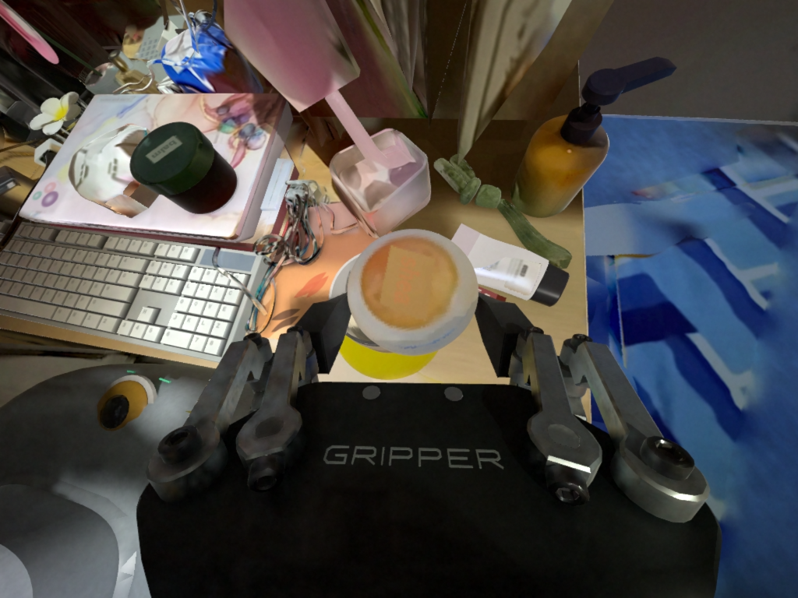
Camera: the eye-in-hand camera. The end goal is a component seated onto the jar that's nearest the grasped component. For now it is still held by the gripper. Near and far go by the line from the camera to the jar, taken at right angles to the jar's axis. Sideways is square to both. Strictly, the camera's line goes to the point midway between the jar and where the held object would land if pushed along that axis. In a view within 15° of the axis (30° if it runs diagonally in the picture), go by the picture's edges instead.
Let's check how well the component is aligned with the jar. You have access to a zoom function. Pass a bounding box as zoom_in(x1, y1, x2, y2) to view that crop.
zoom_in(290, 170, 560, 440)
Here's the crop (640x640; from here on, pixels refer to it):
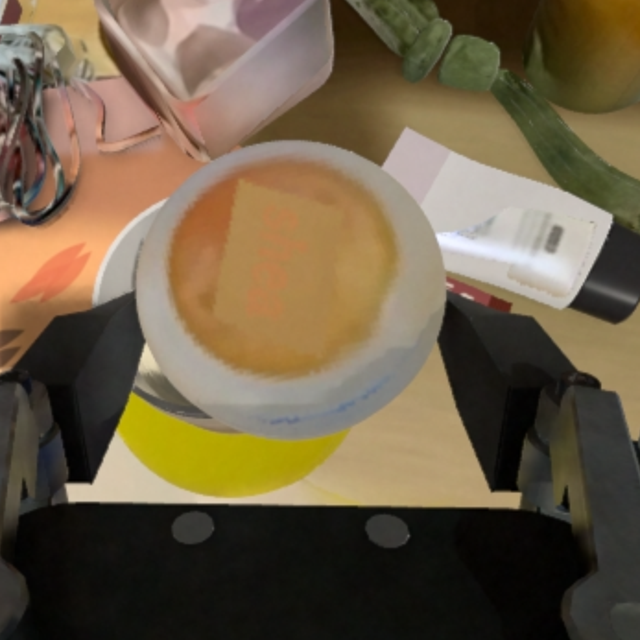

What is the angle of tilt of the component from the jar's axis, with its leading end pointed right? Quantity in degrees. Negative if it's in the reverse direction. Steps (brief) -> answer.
Leading end at (288, 296)
10 mm back along its center line: (288, 284)
If it were straight, that would be at (285, 284)
The difference has a component of 2.6 px right
At about 4.35 px/mm, that's 2.6 / 4.35 = 0.6 mm
Its rear end leans asin(0.6 / 10) = 3° that way, so its leading end points left
Final answer: -3

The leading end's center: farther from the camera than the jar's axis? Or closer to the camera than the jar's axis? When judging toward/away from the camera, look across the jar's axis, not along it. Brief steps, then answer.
Leading end at (288, 296), jar at (205, 294)
Gap along the axis ≈ 6.5 mm
Pushed straight on, it lands at (290, 304)
Its miss has a component of 46.1 px closer to the camera
Scale that way ≈ 3.65 px/mm
Offset = 46.1 / 3.65 = 12.6 mm
Final answer: Closer

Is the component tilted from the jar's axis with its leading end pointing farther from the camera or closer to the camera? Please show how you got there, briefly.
Leading end at (288, 296)
10 mm back along its center line: (288, 284)
If it were straight, that would be at (285, 284)
The difference has a component of 1.8 px closer to the camera
At about 4.13 px/mm, that's 1.8 / 4.13 = 0.4 mm
Its rear end leans asin(0.4 / 10) = 2° that way, so its leading end points farther from the camera
Final answer: Farther

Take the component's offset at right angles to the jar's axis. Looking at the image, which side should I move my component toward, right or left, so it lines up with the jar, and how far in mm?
Left, 18.9 mm

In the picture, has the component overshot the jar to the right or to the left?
It has overshot to the right.
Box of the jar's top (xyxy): [92, 187, 323, 413]
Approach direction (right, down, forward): [0.12, 0.28, 0.95]
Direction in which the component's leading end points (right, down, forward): [0.05, 0.27, 0.96]
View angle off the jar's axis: 21 degrees
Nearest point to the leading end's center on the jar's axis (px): (199, 287)
